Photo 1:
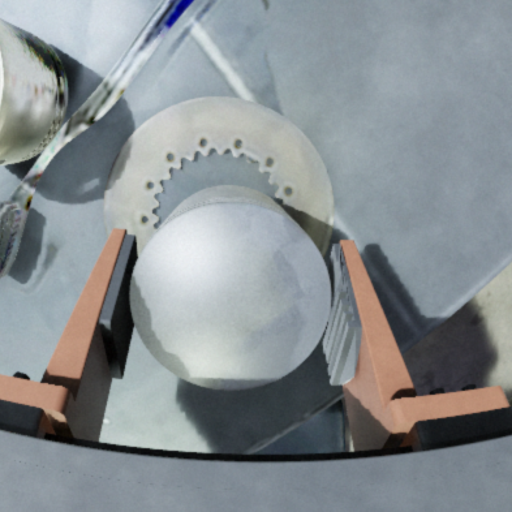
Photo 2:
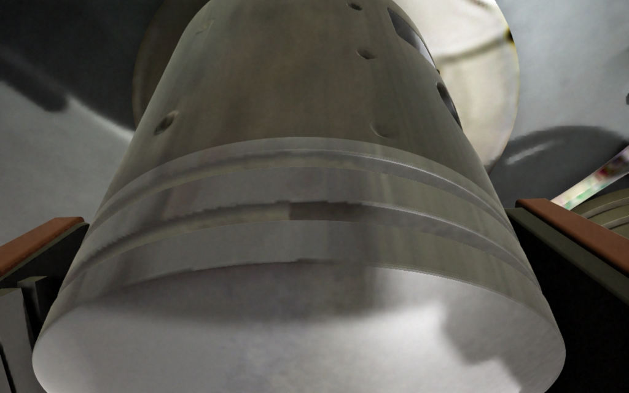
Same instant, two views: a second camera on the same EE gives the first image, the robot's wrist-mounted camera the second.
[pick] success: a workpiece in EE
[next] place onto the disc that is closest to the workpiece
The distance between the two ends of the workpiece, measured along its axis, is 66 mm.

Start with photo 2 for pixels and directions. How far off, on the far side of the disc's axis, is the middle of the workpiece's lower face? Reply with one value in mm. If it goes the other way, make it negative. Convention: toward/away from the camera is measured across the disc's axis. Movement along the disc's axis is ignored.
-15
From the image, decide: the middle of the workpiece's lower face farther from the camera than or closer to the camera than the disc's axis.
Closer
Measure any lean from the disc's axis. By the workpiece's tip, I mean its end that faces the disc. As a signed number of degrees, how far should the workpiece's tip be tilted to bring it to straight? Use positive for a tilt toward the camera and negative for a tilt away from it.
-3°
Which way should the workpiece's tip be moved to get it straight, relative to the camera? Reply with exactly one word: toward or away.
away
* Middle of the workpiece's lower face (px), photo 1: (229, 255)
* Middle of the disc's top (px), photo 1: (218, 214)
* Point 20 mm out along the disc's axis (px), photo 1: (216, 224)
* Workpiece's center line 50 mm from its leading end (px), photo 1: (230, 291)
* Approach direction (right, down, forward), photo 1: [-0.06, -0.02, 1.00]
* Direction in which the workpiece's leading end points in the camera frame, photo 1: [-0.07, 0.03, 1.00]
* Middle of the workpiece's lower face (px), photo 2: (303, 109)
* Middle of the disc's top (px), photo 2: (326, 142)
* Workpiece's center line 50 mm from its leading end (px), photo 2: (303, 319)
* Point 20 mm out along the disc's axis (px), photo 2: (330, 193)
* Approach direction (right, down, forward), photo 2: [-0.02, -0.69, 0.73]
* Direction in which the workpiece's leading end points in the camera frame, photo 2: [-0.02, -0.72, 0.69]
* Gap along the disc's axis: 8 mm
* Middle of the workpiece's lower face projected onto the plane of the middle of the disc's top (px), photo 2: (303, 91)
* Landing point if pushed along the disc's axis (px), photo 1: (229, 250)
